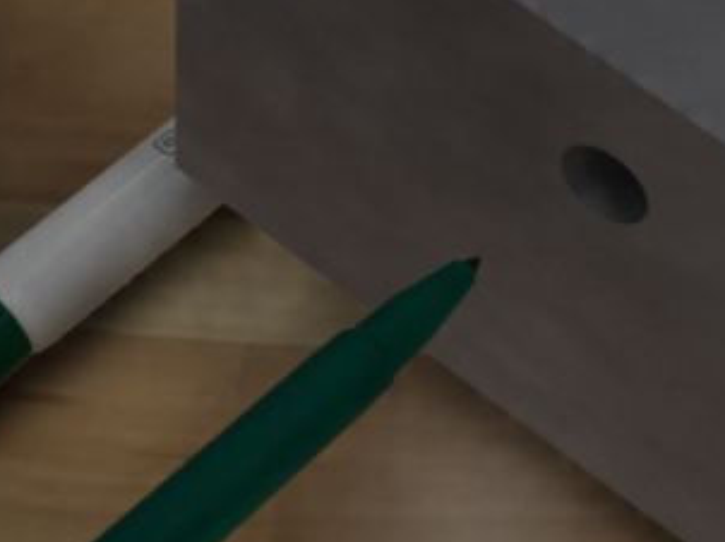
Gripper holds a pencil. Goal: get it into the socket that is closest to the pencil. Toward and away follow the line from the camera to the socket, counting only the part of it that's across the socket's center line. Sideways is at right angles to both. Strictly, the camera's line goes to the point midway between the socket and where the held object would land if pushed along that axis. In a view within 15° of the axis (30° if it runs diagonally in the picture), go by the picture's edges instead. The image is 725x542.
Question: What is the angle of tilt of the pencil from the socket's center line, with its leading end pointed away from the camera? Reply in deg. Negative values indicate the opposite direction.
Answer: 12

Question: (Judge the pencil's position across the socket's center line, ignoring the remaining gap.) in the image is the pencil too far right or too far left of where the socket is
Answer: too far left

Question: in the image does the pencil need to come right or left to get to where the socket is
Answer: right
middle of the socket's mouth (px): (604, 185)
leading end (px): (479, 258)
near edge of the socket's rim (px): (623, 163)
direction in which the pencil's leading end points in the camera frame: [0.58, -0.52, 0.63]
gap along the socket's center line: 17.4 mm
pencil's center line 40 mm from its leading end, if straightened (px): (255, 511)
